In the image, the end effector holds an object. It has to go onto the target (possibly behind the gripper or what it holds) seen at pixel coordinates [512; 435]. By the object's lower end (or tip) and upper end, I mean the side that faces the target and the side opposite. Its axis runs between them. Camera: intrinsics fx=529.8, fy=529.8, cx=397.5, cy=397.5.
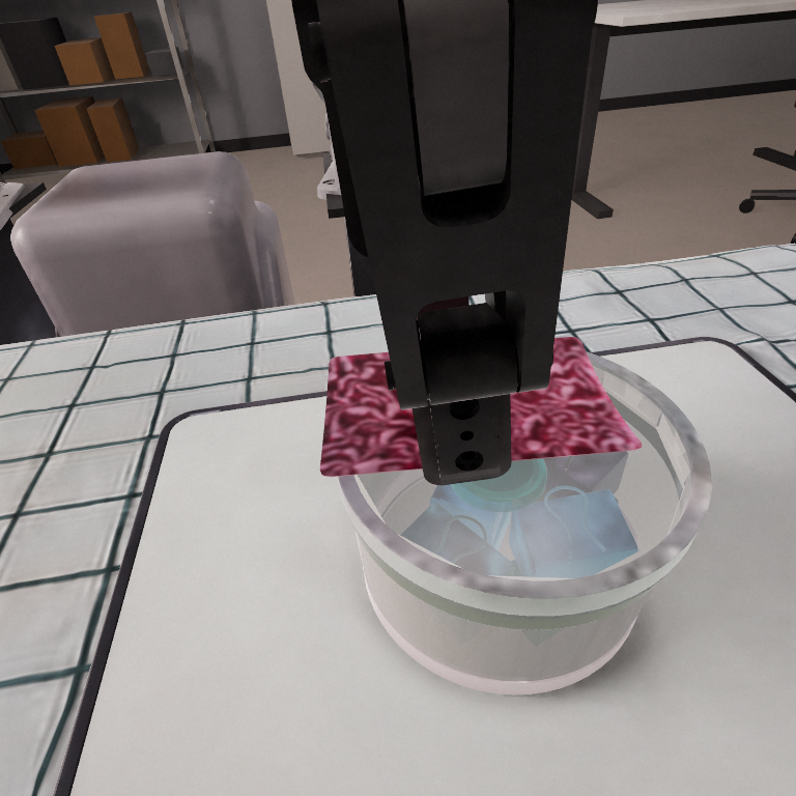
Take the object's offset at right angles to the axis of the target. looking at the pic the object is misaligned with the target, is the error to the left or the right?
to the left
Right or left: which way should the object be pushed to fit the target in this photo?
It should be pushed to the right.
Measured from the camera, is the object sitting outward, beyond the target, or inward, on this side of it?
Outward
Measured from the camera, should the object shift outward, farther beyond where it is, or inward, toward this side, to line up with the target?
Inward
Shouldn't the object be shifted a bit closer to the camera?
Yes
